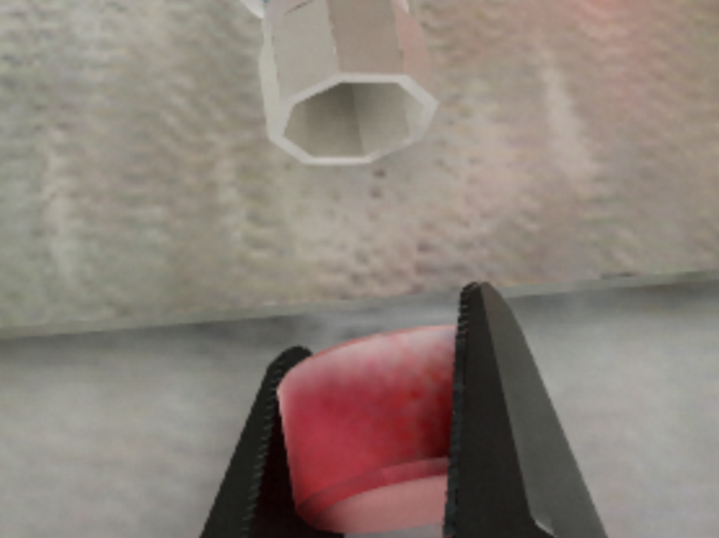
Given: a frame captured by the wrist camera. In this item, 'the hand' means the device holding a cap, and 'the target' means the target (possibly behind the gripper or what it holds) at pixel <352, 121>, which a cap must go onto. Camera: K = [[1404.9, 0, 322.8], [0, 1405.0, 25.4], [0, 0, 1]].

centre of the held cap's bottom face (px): [394, 366]
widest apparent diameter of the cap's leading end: 236 px
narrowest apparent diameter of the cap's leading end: 70 px
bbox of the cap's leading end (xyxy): [277, 323, 510, 404]
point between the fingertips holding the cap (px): [392, 319]
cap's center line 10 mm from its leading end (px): [413, 470]
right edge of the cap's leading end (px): [510, 344]
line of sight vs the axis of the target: 58 degrees
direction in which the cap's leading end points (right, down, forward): [-0.16, -0.85, 0.51]
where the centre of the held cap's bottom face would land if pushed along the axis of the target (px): [356, 154]
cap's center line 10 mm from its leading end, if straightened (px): [411, 467]
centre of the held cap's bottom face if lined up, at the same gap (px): [390, 338]

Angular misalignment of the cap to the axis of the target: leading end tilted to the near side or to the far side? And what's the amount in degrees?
near side, 6 degrees

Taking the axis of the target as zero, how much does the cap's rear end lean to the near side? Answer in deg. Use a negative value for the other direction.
-6

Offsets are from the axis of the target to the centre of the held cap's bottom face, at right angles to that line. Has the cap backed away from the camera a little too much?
Yes
